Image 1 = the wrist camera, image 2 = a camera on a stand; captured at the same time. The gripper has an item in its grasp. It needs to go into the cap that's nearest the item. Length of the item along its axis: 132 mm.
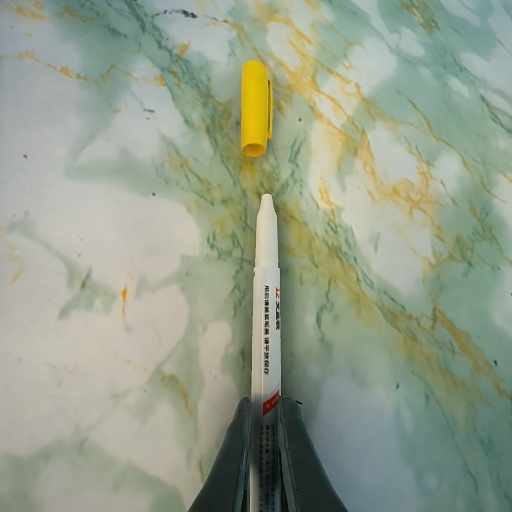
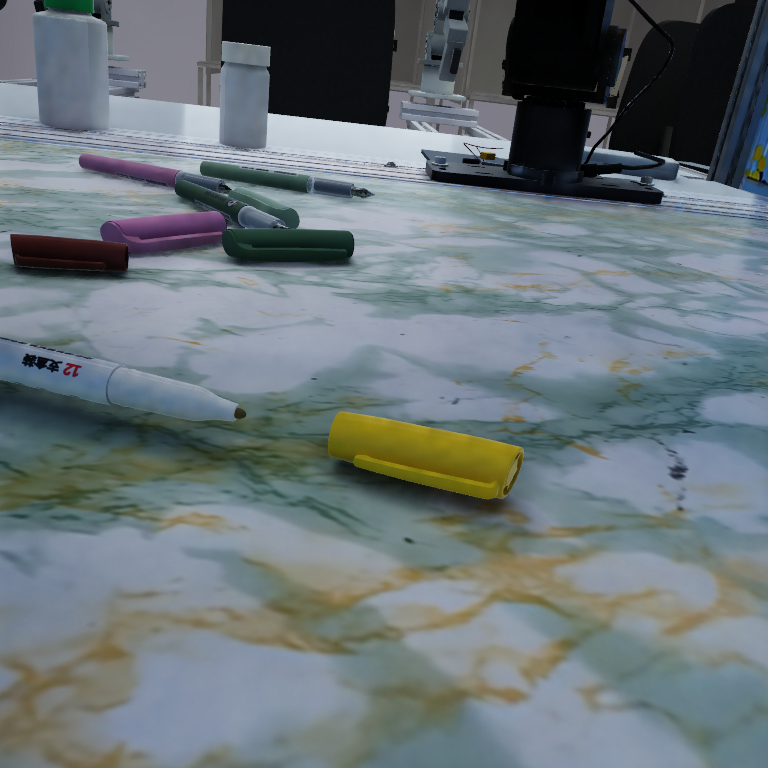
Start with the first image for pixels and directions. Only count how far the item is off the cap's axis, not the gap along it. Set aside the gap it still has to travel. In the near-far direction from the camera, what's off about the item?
It's too near the camera.
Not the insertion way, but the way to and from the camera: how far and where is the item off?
1.7 mm too close to the camera
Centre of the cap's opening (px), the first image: (254, 150)
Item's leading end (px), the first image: (267, 190)
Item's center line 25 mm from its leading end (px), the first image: (266, 249)
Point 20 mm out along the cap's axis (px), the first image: (253, 192)
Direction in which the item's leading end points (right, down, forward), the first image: [0.01, -0.98, 0.21]
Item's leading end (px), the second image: (246, 415)
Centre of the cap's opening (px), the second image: (335, 433)
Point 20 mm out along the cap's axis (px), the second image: (254, 415)
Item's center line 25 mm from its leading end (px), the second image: (147, 392)
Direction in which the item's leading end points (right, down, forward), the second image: [0.96, 0.20, -0.21]
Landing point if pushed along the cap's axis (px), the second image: (328, 433)
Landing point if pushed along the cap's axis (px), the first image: (267, 148)
